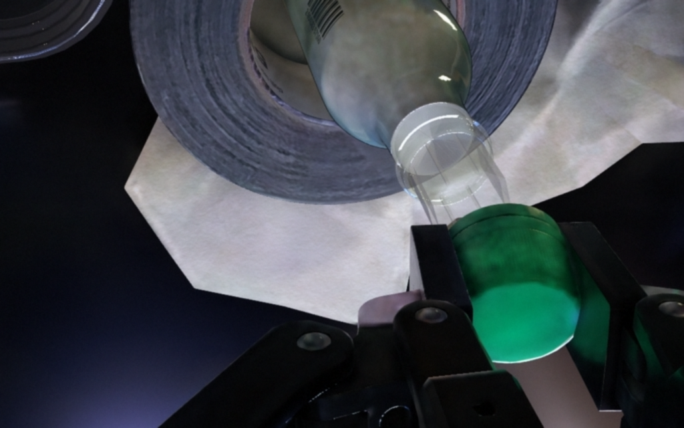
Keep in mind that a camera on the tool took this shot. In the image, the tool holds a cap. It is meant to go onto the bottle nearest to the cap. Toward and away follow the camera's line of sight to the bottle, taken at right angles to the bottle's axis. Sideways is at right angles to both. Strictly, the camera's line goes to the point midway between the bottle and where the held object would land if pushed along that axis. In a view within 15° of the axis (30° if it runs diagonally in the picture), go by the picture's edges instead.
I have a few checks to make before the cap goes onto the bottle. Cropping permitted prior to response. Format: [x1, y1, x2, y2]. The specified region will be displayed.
[300, 20, 670, 390]
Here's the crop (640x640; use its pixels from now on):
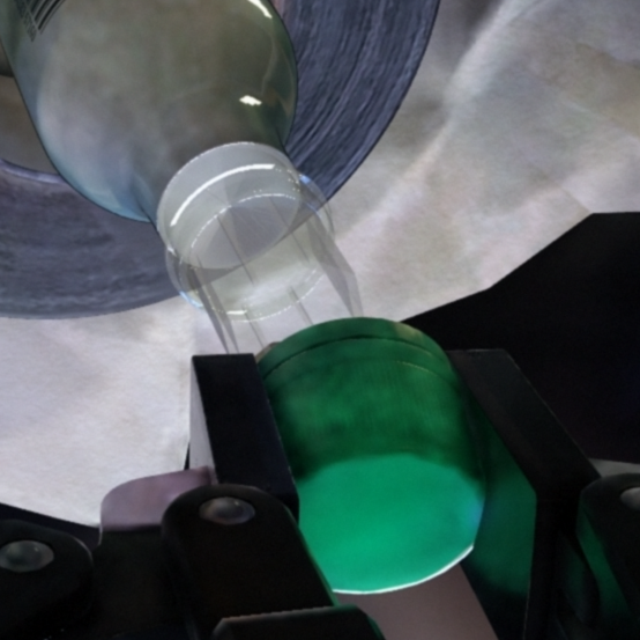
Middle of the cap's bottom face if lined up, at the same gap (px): (359, 440)
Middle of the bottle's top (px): (293, 322)
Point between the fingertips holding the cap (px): (342, 424)
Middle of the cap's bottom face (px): (347, 394)
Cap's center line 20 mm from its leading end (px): (374, 522)
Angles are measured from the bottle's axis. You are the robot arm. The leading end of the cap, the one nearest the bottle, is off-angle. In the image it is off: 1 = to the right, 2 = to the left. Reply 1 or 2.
1
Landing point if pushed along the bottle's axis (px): (280, 277)
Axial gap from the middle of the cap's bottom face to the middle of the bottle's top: 24.6 mm
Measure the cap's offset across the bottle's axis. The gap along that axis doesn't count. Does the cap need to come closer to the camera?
No.
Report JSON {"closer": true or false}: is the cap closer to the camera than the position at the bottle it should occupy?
{"closer": true}
